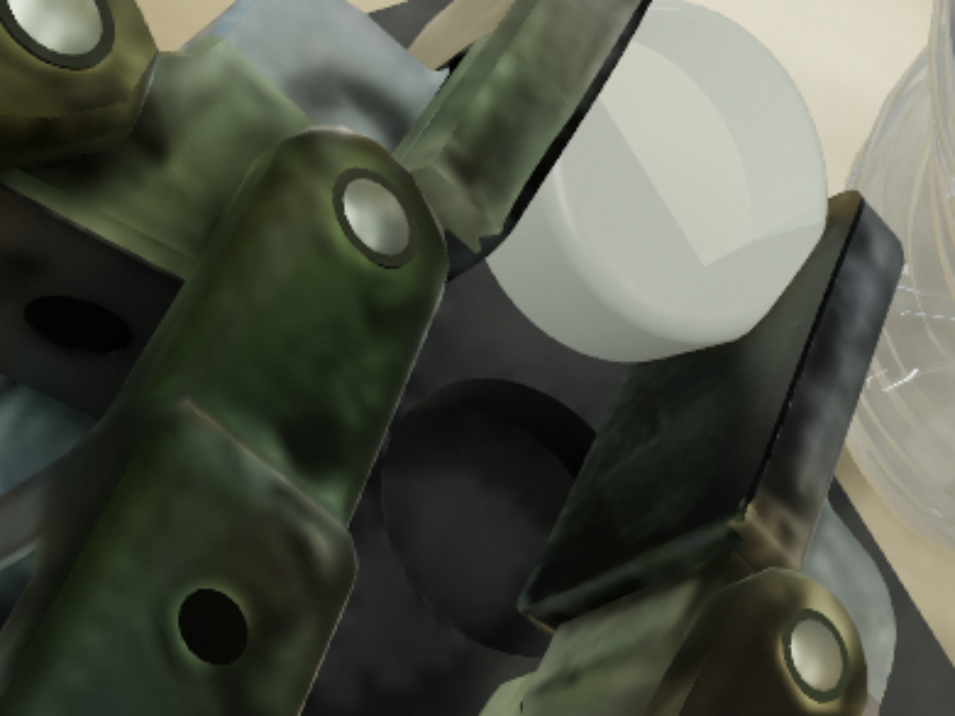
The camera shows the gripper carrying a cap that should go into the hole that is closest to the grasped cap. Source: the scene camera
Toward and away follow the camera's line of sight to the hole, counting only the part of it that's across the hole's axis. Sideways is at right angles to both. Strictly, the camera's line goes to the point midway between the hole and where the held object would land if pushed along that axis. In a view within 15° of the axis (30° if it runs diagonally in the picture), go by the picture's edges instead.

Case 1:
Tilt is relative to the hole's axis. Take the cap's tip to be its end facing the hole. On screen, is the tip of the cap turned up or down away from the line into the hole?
up
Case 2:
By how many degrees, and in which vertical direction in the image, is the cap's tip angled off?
11.2° up
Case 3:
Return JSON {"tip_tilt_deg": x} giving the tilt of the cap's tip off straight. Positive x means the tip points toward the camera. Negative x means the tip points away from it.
{"tip_tilt_deg": -10.8}
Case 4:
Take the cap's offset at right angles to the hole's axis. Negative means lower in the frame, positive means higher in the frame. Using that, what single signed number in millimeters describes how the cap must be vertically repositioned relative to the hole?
-16.1 mm
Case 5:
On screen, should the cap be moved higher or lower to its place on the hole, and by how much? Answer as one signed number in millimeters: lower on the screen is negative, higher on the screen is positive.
-16.1 mm
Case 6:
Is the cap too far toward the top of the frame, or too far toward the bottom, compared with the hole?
Too far toward the top
